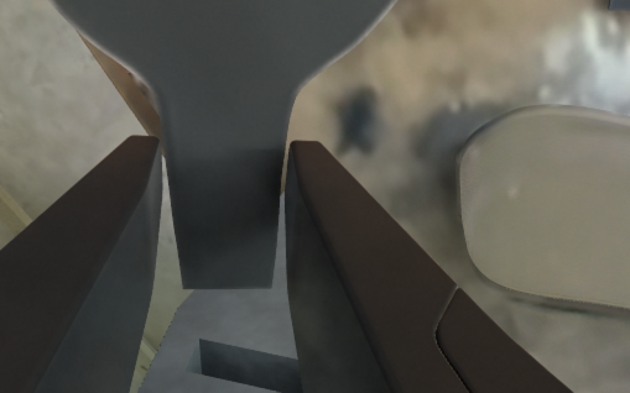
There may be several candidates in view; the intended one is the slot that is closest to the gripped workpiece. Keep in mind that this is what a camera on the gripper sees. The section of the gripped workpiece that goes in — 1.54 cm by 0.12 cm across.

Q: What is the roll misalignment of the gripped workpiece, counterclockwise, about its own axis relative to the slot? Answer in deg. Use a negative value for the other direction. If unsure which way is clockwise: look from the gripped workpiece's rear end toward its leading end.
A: 16
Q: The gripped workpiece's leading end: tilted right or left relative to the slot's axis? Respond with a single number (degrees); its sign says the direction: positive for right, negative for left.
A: -1
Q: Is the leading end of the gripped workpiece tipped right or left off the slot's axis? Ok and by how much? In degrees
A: 1° left
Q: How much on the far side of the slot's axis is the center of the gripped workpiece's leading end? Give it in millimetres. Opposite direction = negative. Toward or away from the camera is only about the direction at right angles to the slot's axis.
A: 1.8
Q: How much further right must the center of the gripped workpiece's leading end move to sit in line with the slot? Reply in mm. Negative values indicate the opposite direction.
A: 3.3
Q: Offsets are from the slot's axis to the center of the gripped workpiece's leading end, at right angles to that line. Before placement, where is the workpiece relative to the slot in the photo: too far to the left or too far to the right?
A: It's too far to the left.
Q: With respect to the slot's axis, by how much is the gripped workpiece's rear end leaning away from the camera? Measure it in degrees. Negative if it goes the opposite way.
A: -1
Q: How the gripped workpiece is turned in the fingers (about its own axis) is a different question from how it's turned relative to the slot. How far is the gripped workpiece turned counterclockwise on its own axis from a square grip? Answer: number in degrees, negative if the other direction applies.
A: 0
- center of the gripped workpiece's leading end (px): (227, 286)
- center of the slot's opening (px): (250, 366)
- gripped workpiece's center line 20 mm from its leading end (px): (225, 189)
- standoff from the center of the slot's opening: 18.2 mm
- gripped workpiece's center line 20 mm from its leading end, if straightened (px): (223, 188)
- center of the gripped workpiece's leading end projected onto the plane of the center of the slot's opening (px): (230, 359)
